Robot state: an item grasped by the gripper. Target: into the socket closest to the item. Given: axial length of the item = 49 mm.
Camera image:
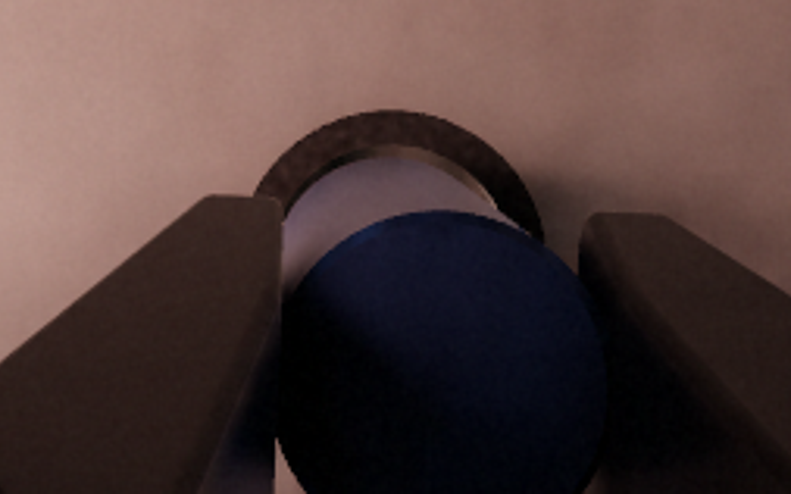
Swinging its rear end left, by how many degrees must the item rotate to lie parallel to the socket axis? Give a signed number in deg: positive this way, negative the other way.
-1

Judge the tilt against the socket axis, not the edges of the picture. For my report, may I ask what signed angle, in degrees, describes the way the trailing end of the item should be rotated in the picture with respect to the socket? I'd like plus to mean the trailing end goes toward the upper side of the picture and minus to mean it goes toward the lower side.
-4°

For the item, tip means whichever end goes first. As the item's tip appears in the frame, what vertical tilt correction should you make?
Tip tilted up

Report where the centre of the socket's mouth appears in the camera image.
[391, 266]

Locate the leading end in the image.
[388, 272]

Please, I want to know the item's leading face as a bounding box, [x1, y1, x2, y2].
[272, 156, 504, 390]

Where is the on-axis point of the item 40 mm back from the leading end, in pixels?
[431, 356]

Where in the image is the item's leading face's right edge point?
[504, 273]

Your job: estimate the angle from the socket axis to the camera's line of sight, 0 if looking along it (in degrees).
11°

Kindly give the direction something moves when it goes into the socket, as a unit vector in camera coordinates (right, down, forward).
[0.01, 0.02, 1.00]

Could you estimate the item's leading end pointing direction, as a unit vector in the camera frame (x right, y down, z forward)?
[0.04, 0.09, 1.00]

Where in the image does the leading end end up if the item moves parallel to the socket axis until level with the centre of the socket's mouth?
[384, 264]
